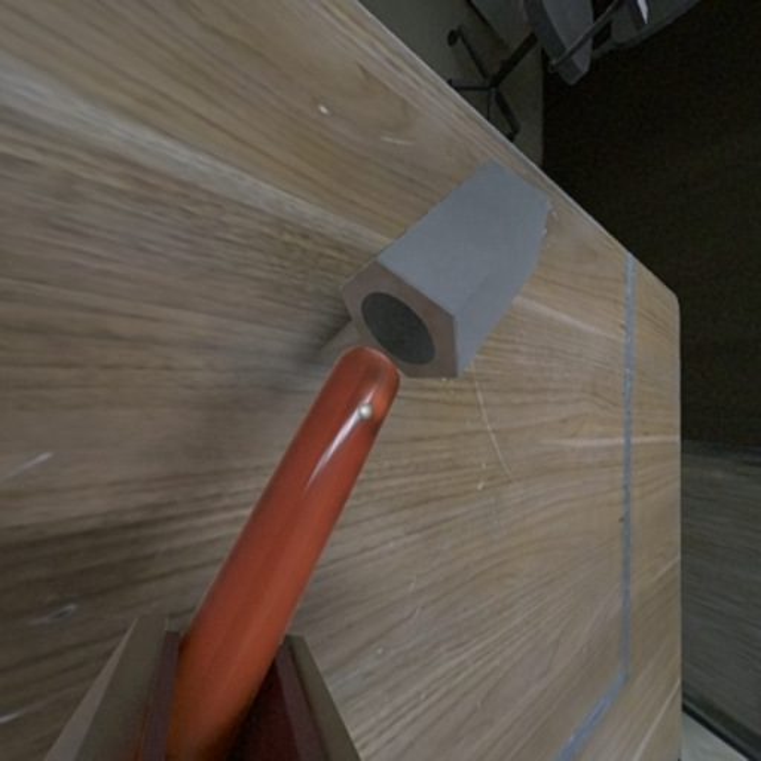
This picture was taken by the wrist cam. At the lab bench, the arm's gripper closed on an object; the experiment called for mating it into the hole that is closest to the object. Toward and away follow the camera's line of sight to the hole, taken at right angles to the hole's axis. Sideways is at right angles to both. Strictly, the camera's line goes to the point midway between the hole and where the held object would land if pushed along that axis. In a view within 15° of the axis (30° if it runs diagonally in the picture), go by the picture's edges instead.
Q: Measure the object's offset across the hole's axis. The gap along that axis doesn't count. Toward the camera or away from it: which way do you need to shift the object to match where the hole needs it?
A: Toward
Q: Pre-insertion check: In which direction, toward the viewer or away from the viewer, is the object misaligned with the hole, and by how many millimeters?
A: Away from the viewer, 2.4 mm
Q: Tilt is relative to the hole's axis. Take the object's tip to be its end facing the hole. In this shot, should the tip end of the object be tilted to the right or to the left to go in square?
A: It should be tilted to the right.
